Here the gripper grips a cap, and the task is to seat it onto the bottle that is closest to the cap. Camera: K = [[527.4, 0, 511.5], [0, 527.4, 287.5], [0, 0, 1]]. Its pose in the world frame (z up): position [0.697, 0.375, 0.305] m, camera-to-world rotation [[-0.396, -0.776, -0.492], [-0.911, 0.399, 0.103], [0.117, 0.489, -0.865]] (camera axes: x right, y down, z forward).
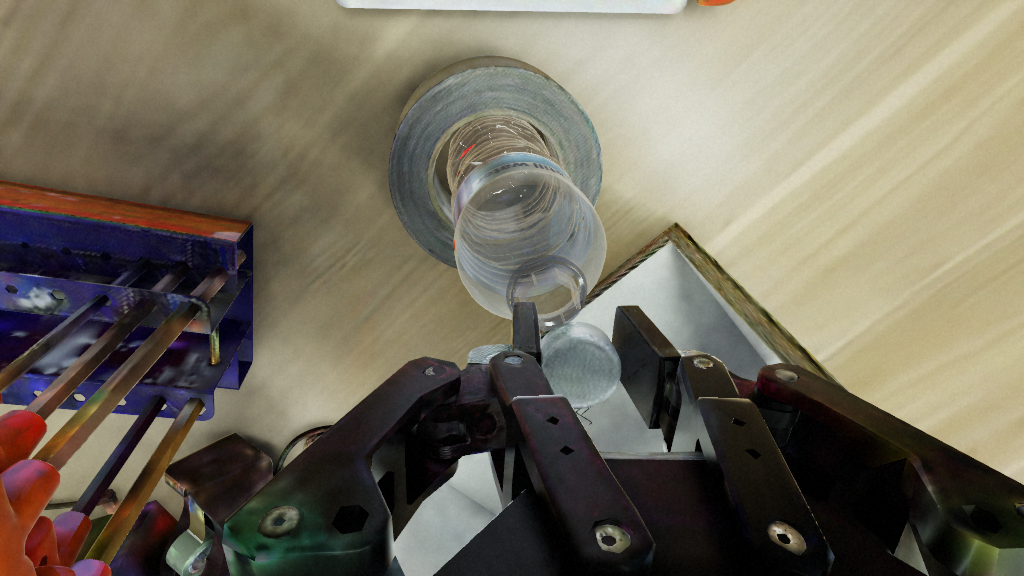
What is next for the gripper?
Tilt the cap's back end 6.9° away from the viewer, pivoting on its leading end. Move the cap 10.2 mm toward the viewer. Then push it straight on.
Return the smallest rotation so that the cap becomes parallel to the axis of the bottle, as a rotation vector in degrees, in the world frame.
[0, -7, 0]
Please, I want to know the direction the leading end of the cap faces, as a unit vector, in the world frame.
[-0.12, 0.00, -0.99]
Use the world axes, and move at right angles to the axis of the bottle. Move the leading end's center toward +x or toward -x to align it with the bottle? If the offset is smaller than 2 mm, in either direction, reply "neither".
+x
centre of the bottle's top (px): (550, 305)
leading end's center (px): (574, 358)
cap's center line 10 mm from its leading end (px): (580, 375)
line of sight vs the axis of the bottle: 33.2°
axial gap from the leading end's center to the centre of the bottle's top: 18.1 mm
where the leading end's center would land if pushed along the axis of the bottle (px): (563, 327)
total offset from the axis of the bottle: 10.3 mm
